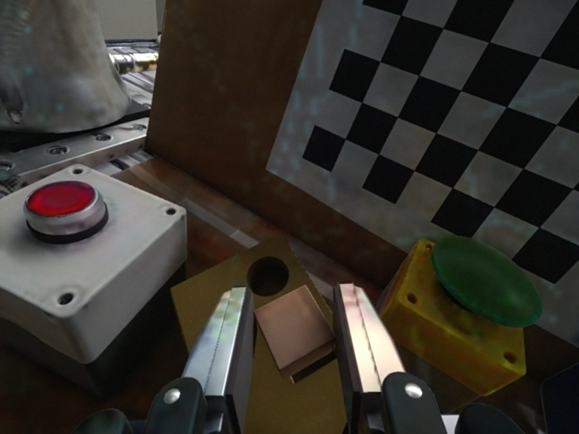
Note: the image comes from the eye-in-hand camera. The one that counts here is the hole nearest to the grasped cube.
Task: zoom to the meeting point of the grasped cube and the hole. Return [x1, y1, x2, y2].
[230, 254, 410, 434]
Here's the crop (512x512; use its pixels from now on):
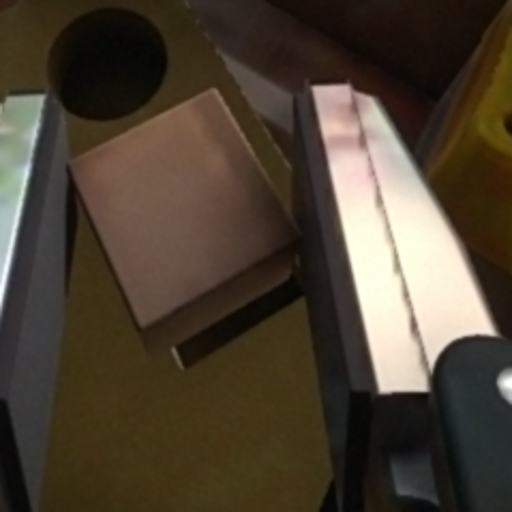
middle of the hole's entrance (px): (211, 259)
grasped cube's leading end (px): (184, 244)
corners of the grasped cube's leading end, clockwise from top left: (84, 211), (214, 142), (290, 278), (150, 361)
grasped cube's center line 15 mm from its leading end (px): (181, 211)
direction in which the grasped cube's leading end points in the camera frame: [0.04, 0.59, 0.81]
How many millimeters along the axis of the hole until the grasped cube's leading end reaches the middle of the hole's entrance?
Hard to tell when looking along the axis: about 13 to 28 mm. A look from the side would settle it.
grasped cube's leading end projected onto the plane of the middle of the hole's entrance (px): (198, 278)
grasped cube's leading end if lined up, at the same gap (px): (199, 223)
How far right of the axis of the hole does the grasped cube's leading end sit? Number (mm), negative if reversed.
-2.0
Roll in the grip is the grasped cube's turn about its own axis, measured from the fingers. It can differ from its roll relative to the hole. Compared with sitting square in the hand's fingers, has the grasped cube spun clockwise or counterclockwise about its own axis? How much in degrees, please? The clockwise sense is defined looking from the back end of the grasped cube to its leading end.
counterclockwise, 26.3°
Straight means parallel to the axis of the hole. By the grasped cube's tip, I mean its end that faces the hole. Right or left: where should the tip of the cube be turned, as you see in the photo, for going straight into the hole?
right
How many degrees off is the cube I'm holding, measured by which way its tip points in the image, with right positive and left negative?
-4.2°
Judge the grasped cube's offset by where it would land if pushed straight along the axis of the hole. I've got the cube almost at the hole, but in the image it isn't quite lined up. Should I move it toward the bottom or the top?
top
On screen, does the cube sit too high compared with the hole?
No
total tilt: 4.2°
